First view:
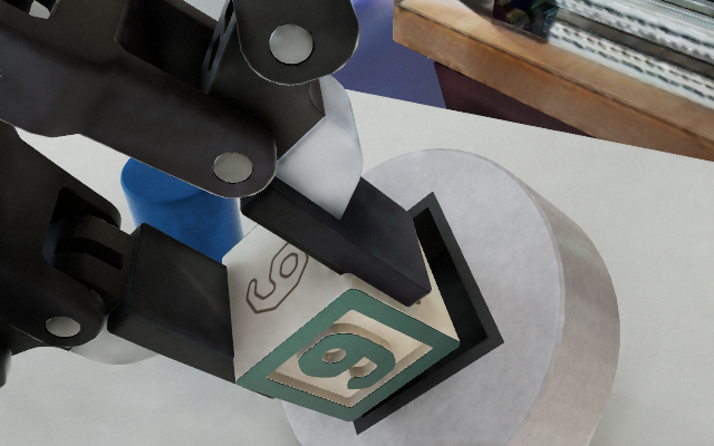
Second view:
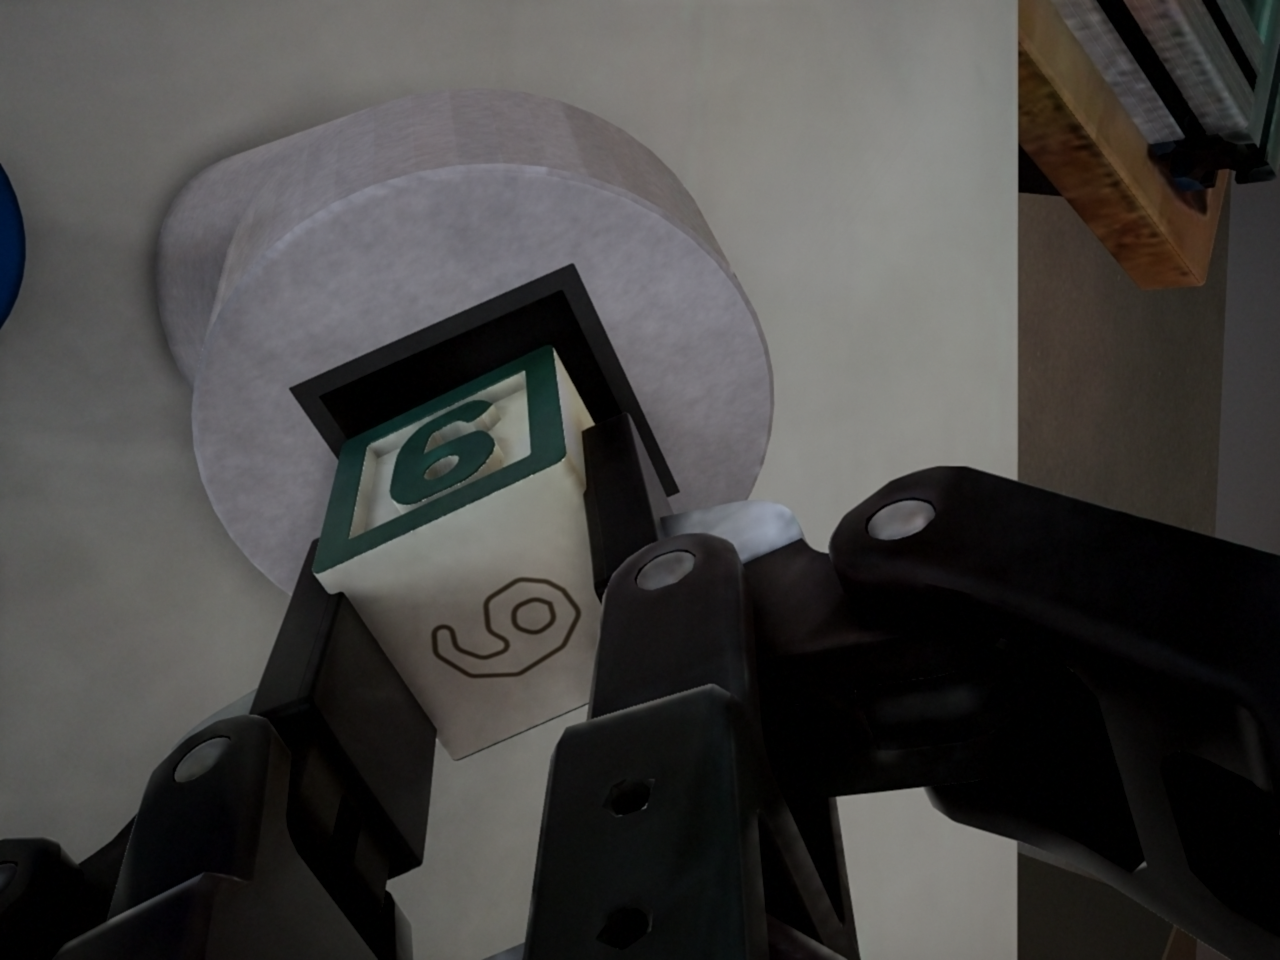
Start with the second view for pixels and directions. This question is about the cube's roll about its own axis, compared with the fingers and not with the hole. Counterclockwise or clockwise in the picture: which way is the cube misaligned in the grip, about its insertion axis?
counterclockwise
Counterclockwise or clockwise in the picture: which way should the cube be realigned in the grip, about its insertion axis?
clockwise
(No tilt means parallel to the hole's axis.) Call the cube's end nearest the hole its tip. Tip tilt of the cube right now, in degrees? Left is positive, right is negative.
-3°
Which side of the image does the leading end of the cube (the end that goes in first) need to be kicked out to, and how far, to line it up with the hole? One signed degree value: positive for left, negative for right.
3°
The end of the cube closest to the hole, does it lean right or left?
It leans right.
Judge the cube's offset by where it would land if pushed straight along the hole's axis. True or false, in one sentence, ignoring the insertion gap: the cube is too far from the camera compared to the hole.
True, it is too far from the camera.
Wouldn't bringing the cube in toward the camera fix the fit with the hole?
Yes
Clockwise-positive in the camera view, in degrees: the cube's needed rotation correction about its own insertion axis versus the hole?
2°
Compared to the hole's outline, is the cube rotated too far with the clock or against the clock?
against
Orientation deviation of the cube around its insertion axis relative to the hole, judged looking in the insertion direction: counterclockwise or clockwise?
counterclockwise
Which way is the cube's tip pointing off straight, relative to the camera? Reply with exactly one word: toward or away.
away
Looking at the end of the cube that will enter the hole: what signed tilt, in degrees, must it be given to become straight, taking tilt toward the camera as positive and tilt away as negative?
7°
